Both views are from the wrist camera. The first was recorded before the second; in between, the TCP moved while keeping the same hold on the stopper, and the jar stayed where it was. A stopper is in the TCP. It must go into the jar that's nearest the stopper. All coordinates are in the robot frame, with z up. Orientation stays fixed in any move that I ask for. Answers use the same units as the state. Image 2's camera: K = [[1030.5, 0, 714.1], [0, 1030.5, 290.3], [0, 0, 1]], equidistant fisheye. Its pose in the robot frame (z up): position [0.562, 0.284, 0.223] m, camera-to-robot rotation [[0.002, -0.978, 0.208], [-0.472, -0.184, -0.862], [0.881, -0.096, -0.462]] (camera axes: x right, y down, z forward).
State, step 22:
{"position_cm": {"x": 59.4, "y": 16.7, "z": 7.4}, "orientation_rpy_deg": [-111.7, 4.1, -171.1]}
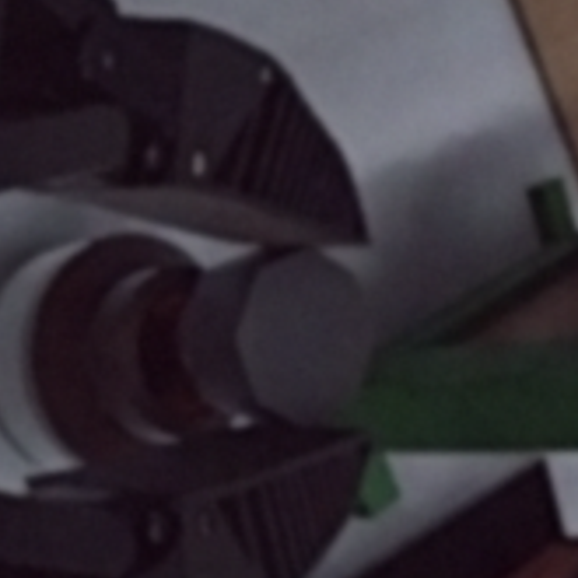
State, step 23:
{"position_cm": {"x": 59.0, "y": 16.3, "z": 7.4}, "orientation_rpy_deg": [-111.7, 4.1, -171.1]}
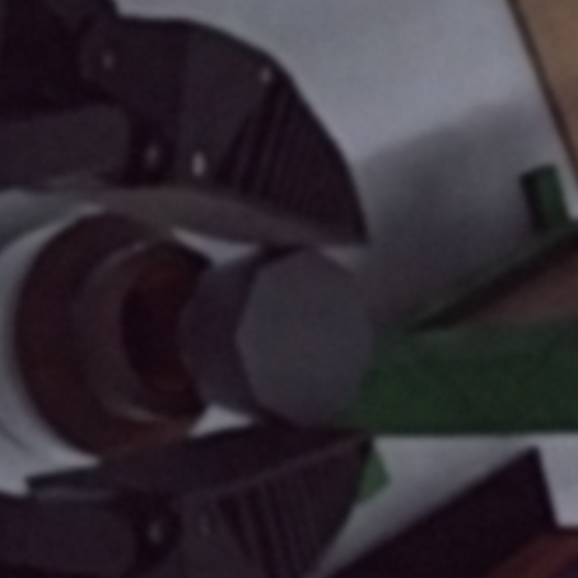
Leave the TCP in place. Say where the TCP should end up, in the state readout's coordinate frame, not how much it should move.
{"x": 59.0, "y": 16.3, "z": 7.4}

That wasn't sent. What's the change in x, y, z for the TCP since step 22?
{"x": -0.4, "y": -0.4, "z": 0.0}
